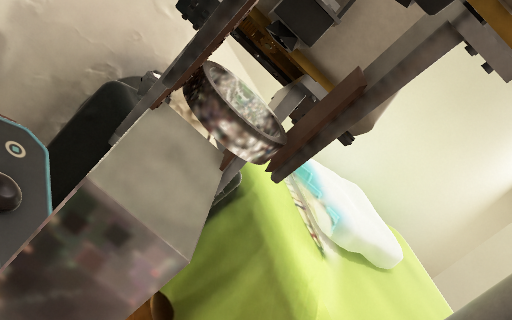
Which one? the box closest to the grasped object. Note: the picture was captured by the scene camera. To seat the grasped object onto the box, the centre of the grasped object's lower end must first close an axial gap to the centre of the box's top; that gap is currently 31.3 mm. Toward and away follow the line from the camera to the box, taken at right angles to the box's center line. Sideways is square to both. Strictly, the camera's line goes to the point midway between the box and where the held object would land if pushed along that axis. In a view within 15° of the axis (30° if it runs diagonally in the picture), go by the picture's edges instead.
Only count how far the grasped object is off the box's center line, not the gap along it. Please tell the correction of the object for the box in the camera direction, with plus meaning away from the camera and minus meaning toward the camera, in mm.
+6 mm
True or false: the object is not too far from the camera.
True
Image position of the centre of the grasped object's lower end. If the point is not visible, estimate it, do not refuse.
(225, 122)
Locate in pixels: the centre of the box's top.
(173, 164)
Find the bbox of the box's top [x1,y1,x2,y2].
[85, 95, 229, 264]
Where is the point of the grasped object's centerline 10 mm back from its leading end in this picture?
(243, 105)
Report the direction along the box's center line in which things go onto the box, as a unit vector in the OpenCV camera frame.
[-0.69, 0.64, 0.32]
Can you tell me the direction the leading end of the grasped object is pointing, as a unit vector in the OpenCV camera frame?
[-0.68, 0.66, 0.31]
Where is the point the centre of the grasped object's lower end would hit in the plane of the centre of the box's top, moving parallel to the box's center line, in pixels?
(174, 173)
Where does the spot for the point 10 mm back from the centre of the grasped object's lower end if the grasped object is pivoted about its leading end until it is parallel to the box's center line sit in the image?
(243, 105)
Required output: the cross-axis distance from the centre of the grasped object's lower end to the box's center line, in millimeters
6 mm
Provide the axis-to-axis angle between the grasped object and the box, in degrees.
1 degree
